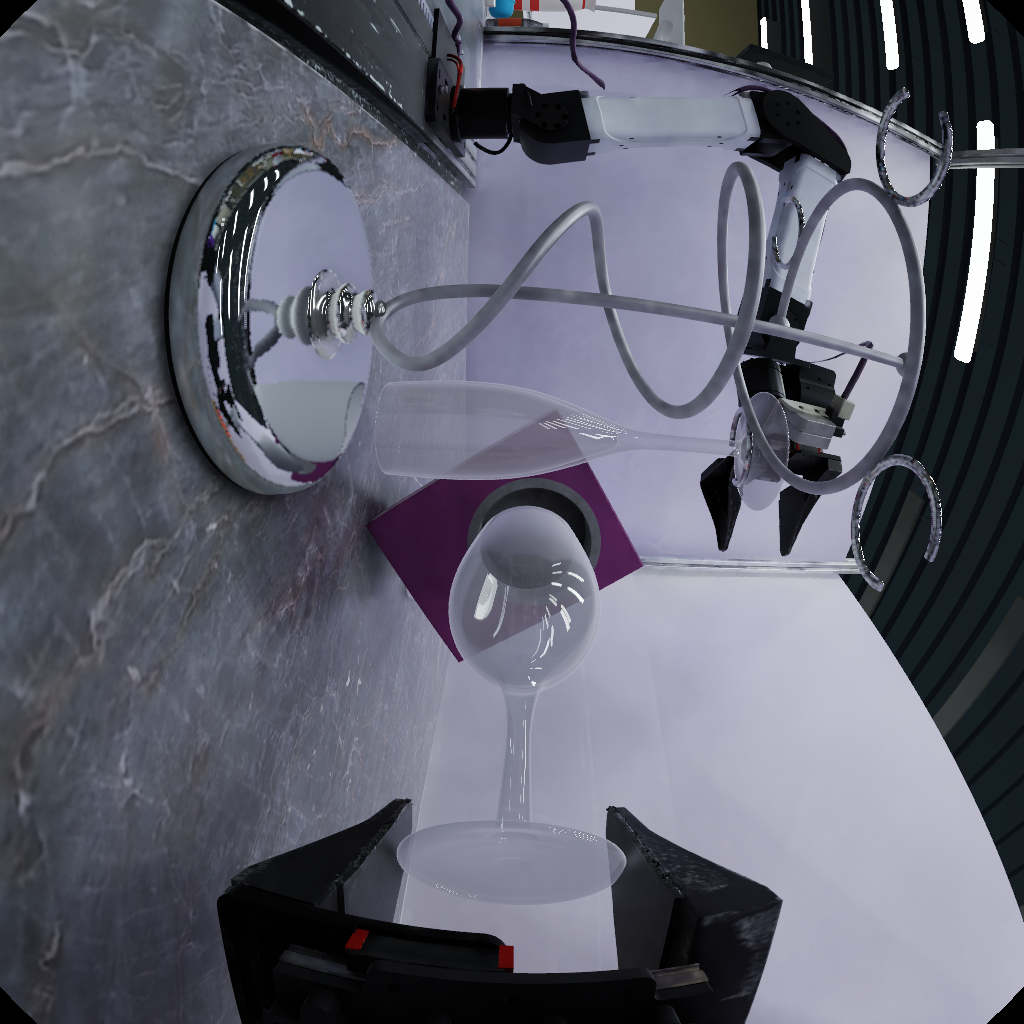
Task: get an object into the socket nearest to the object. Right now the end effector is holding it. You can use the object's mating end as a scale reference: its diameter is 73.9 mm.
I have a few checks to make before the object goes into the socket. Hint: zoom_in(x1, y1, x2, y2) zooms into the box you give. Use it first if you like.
zoom_in(160, 360, 780, 980)
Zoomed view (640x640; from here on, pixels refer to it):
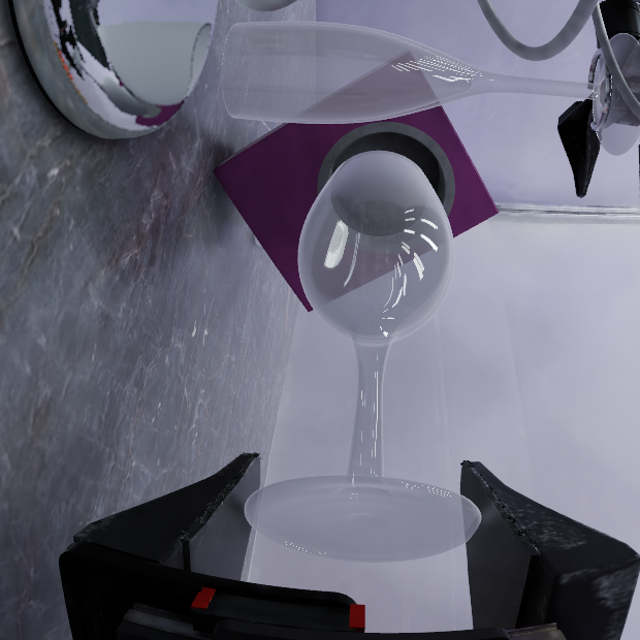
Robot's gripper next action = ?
Swing the object's rear end 14.0° closer to the camera, pivoting on its leading end. Shift the object 4.5 mm right and 4.0 mm farther from the camera. Then slide it straight in.
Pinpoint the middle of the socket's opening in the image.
[386, 190]
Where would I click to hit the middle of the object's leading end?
[379, 196]
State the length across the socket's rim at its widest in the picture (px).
118
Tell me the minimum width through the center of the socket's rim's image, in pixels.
113
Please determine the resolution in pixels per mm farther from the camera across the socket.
1.5
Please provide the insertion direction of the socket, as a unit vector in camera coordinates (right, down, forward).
[0.03, -0.22, 0.97]
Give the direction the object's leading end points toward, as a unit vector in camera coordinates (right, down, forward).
[0.05, -0.45, 0.89]
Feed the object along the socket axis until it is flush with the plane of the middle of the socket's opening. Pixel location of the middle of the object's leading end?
[379, 184]
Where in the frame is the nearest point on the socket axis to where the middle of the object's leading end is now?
[386, 202]
